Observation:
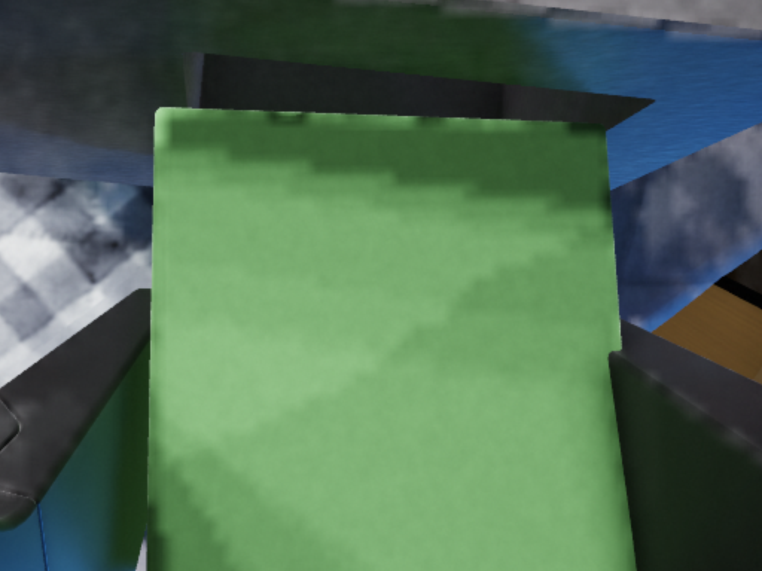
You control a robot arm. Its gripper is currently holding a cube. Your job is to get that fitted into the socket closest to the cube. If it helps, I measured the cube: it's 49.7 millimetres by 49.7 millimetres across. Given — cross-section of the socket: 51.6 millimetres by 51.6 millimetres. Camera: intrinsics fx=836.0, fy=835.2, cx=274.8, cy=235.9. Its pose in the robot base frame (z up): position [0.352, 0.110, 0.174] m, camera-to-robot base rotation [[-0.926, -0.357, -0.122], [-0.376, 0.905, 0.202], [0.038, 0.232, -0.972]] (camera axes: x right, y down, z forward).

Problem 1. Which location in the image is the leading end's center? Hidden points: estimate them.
(341, 169)

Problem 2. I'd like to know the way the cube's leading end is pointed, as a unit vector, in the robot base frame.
[0.34, -0.86, -0.39]

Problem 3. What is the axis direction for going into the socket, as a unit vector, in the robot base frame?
[0.26, -0.89, -0.38]

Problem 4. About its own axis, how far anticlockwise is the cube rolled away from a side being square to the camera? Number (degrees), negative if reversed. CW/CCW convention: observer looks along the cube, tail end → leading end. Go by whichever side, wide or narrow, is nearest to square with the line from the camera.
-12

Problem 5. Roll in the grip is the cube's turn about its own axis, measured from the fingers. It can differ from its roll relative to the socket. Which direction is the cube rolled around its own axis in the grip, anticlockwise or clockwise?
Clockwise

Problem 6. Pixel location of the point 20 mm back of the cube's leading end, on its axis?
(344, 316)

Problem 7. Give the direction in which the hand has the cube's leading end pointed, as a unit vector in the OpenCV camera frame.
[-0.01, -0.99, 0.16]

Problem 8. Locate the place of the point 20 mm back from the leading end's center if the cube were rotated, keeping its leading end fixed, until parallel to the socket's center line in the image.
(331, 316)

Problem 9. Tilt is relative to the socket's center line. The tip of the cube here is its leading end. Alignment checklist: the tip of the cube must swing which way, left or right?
right

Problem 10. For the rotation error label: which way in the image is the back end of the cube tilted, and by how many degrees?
Right, 5°

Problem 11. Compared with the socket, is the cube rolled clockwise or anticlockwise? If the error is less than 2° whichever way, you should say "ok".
Clockwise

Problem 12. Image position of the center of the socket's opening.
(377, 140)

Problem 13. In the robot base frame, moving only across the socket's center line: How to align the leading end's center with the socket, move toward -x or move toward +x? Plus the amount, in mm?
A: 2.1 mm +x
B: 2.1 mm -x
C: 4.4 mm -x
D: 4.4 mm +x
C

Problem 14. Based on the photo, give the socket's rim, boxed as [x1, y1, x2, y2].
[181, 50, 658, 196]

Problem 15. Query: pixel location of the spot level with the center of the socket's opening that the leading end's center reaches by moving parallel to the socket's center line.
(343, 138)

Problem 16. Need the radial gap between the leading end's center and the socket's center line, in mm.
4.7 mm
